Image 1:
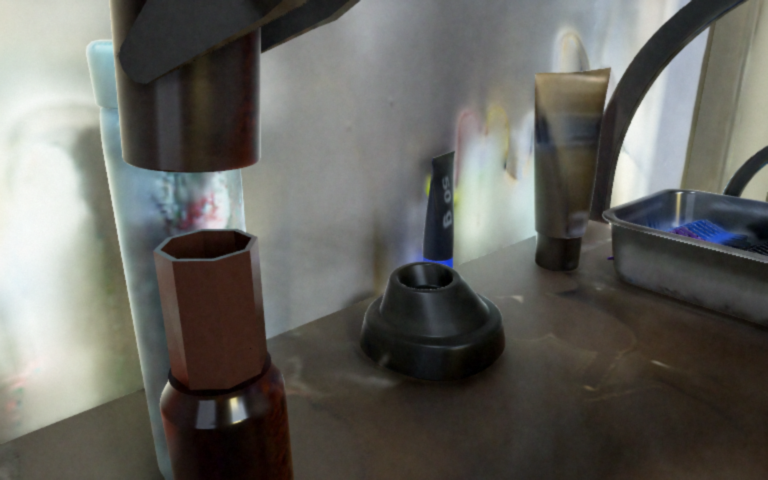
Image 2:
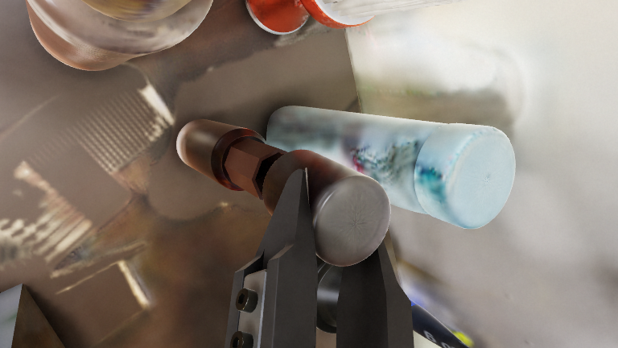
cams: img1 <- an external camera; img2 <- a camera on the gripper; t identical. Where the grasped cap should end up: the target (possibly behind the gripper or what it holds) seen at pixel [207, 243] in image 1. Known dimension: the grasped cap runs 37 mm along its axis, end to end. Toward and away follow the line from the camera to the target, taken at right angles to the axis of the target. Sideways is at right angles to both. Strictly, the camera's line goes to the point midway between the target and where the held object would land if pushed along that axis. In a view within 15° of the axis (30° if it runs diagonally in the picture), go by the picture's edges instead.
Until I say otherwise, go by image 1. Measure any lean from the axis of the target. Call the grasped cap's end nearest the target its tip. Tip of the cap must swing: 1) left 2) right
2
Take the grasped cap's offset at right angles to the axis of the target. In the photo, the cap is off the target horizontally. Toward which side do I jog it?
The right side
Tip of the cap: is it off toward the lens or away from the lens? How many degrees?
Away from the lens, 2°
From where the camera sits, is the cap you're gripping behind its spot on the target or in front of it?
In front
